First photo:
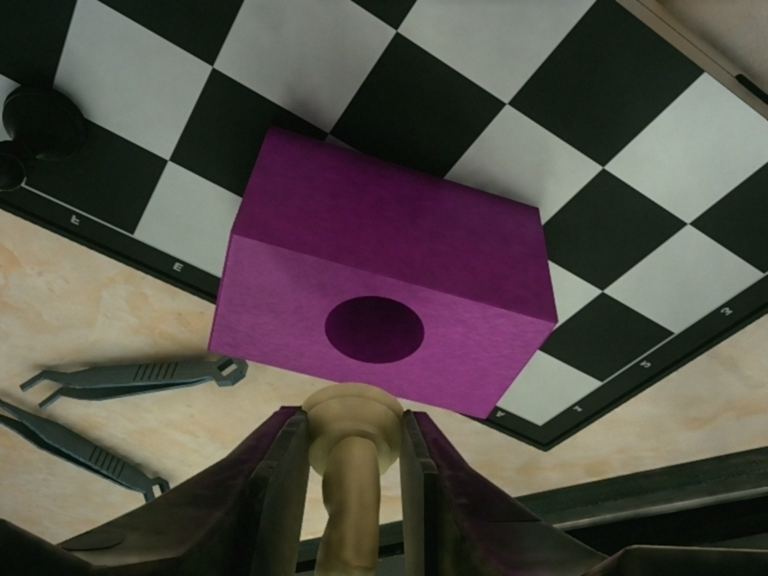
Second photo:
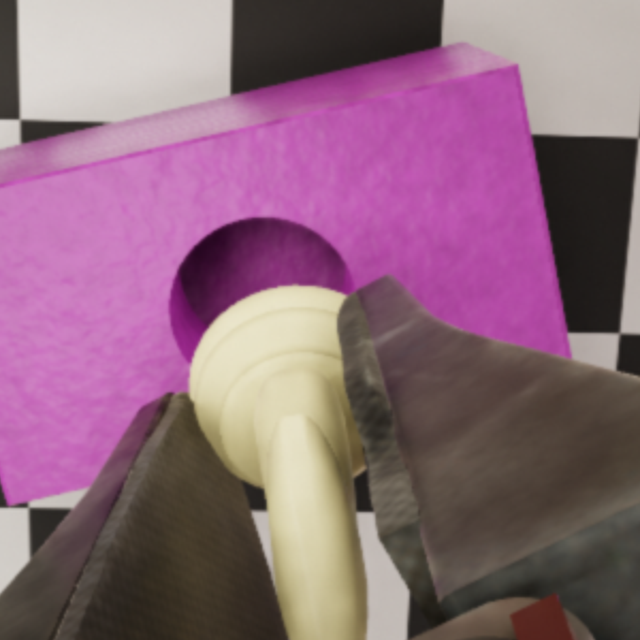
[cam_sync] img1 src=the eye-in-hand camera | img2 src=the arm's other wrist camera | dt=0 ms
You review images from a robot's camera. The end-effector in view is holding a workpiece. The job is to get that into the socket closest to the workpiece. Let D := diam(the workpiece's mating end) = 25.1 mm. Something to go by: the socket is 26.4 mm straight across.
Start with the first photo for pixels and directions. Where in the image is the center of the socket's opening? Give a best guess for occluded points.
(374, 331)

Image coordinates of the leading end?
(352, 421)

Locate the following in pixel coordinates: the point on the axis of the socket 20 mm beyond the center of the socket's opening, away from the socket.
(368, 393)

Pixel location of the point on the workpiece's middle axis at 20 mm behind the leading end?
(348, 493)

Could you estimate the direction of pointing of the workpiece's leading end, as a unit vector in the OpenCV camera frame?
[0.00, -0.57, 0.82]

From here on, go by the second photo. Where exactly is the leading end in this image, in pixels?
(296, 379)

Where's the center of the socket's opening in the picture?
(263, 309)

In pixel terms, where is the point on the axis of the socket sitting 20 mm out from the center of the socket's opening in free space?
(264, 351)

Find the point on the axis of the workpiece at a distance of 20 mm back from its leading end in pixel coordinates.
(306, 470)

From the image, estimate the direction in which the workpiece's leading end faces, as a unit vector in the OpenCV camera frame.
[-0.07, -0.42, 0.91]

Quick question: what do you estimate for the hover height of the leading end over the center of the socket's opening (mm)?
30 mm

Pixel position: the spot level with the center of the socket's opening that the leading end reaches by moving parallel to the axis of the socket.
(289, 313)

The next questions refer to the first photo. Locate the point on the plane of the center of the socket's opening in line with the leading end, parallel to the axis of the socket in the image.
(363, 325)

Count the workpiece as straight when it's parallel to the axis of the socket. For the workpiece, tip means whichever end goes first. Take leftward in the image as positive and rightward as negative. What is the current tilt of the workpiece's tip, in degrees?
3°

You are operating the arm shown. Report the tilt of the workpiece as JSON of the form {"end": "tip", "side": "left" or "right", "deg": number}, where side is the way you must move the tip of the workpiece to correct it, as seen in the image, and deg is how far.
{"end": "tip", "side": "right", "deg": 3}

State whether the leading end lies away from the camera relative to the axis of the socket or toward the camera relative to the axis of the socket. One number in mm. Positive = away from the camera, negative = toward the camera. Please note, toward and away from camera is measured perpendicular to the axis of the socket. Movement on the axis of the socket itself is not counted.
-2

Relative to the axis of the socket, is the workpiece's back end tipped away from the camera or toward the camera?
Toward

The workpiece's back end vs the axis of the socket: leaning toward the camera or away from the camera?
Toward

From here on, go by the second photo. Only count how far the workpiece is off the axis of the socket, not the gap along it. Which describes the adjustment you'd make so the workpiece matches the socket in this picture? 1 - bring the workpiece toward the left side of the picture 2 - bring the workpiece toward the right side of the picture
1

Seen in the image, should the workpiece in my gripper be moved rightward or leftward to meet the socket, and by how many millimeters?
Leftward, 4 mm
